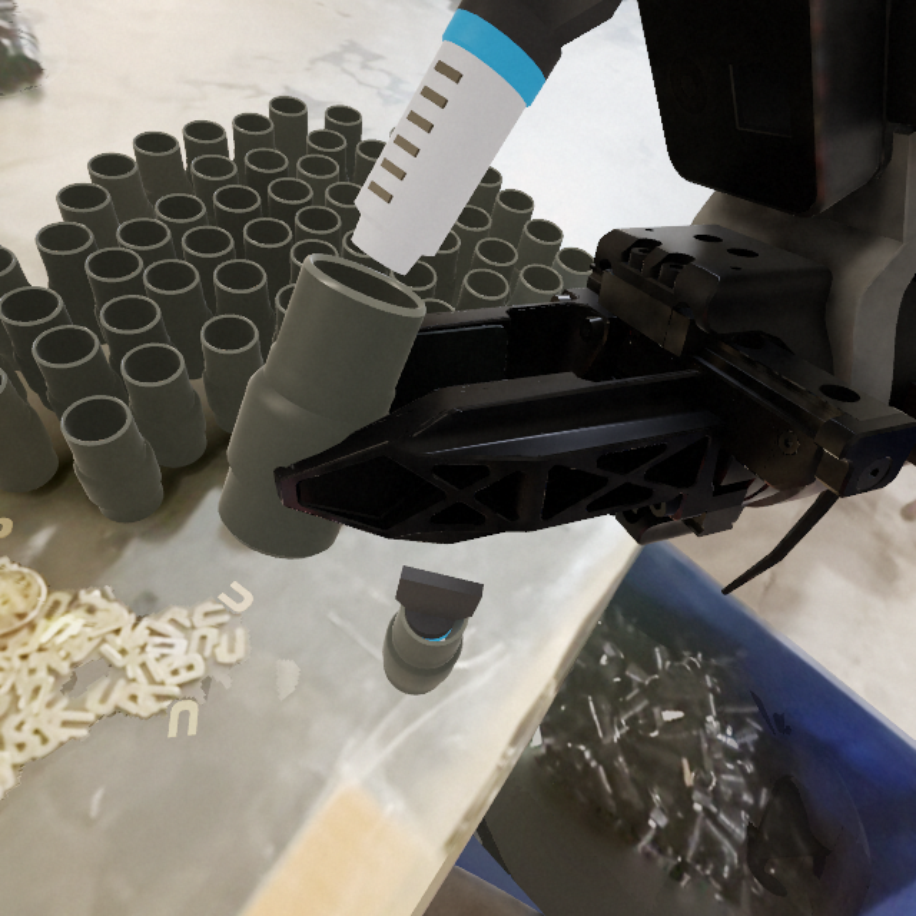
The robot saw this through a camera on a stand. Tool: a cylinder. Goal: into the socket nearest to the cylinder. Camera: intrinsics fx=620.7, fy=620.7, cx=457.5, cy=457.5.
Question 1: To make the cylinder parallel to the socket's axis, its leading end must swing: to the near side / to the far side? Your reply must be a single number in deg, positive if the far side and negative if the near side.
2

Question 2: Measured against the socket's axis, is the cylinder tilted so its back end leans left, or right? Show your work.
Leading end at (378, 257)
30 mm back along its center line: (485, 75)
If it were straight, that would be at (454, 53)
The difference has a component of 37.1 px right
At about 7.22 px/mm, that's 37.1 / 7.22 = 5.1 mm
Its back end leans asin(5.1 / 30) = 10° that way, so its leading end points left
Final answer: right

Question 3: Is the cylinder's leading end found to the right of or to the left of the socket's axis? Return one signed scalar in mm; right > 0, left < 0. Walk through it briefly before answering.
Leading end at (378, 257), socket at (368, 281)
Gap along the axis ≈ 4.2 mm
Pushed straight in, it lands at (369, 281)
Its miss has a component of 1.4 px right
Scale that way ≈ 6.33 px/mm
Offset = 1.4 / 6.33 = 0.2 mm
Final answer: 0.2
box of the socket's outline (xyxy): [313, 256, 420, 307]
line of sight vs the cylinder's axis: 83°
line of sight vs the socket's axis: 78°
